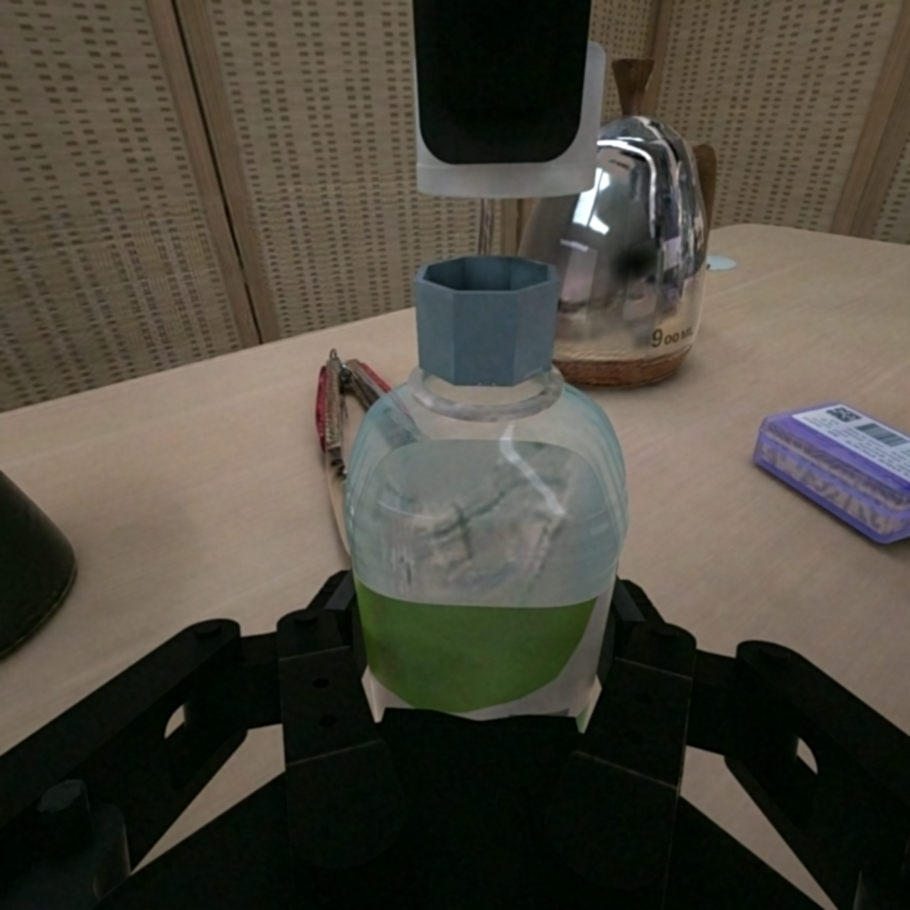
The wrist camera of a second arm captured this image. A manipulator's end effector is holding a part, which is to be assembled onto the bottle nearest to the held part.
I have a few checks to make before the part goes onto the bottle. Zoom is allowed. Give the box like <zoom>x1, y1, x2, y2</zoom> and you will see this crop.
<zoom>330, 70, 630, 370</zoom>
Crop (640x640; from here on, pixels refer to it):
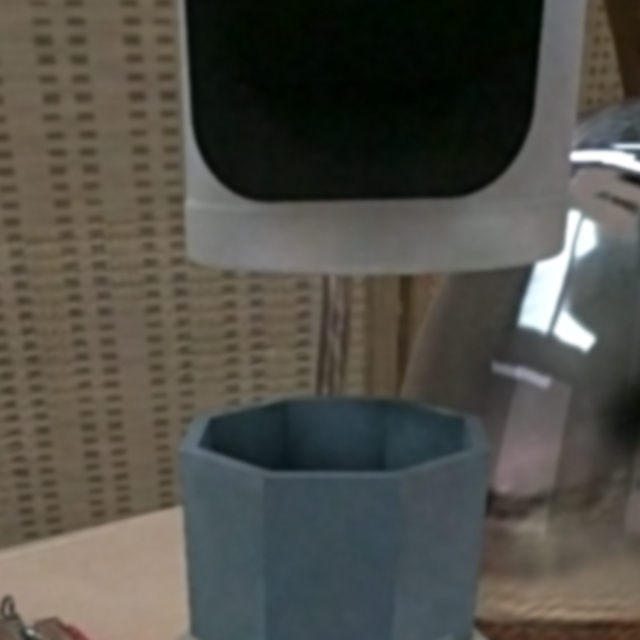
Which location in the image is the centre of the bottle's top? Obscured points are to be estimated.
[335, 432]
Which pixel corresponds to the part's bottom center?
[373, 253]
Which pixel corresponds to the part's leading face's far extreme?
[372, 236]
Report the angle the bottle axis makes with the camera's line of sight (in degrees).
75°
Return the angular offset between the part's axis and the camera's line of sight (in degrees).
85°
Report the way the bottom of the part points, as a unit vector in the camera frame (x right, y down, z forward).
[0.02, 0.84, 0.55]
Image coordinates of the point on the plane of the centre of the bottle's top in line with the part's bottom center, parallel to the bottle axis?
[368, 406]
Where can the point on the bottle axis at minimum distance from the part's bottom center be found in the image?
[338, 268]
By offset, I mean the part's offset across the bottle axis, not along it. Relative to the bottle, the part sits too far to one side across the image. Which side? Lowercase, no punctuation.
right
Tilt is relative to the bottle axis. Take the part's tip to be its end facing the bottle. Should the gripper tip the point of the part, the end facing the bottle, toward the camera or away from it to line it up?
Away from it
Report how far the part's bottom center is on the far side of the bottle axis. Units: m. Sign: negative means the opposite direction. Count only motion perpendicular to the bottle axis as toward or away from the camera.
0.009
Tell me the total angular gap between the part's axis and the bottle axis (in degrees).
2°
